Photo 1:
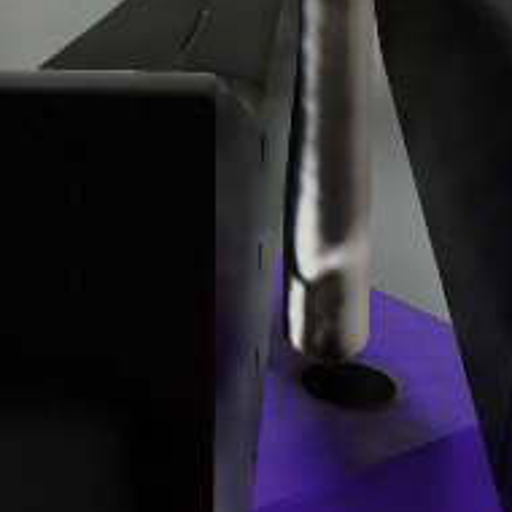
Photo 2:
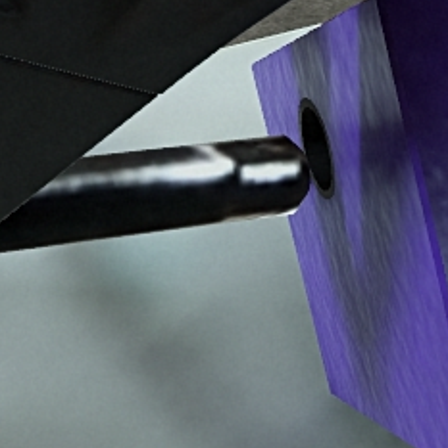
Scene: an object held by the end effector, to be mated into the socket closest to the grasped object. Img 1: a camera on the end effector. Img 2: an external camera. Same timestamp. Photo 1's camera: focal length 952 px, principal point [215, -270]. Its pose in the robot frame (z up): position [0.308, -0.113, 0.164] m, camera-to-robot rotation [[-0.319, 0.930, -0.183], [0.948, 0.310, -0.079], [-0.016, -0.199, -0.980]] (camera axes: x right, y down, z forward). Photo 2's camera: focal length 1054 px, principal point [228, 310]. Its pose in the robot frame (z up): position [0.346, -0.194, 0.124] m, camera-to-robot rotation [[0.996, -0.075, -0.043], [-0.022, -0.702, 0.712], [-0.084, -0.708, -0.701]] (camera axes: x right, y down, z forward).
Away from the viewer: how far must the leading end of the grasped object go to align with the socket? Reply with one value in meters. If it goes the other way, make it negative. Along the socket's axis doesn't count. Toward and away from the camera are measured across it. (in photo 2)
+0.001
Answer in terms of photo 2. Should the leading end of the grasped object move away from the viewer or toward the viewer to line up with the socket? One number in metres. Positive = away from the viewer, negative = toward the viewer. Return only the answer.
+0.001
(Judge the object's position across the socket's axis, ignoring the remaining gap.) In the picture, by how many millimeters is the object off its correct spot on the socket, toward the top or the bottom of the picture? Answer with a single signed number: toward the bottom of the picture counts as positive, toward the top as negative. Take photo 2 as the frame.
+2 mm
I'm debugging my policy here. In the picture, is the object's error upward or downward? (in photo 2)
Downward
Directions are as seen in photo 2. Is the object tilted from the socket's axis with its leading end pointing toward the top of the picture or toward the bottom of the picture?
Down
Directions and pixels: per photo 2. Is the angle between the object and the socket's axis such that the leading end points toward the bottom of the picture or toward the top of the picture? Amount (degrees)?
7.2° down
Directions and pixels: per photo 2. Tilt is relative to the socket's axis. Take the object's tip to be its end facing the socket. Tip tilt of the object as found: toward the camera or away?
As found, the tip is tilted 7.4° away from the camera.
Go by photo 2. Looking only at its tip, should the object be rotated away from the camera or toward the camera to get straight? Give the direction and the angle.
Toward the camera, 7.4°
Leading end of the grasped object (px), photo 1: [324, 348]
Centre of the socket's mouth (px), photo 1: [347, 383]
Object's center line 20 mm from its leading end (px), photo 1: [327, 172]
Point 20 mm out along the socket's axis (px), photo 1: [350, 192]
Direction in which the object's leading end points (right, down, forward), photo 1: [-0.02, 1.00, -0.02]
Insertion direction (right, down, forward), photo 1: [-0.04, 0.98, -0.20]
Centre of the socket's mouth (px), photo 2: [316, 149]
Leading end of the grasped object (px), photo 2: [301, 172]
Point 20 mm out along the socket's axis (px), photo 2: [163, 188]
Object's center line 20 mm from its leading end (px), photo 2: [146, 191]
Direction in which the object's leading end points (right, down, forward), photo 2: [0.94, -0.15, 0.29]
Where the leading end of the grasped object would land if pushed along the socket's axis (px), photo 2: [323, 167]
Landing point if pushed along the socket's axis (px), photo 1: [323, 377]
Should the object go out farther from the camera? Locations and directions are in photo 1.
No
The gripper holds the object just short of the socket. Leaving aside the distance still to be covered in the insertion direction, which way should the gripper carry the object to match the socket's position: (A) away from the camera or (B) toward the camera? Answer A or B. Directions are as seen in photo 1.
B
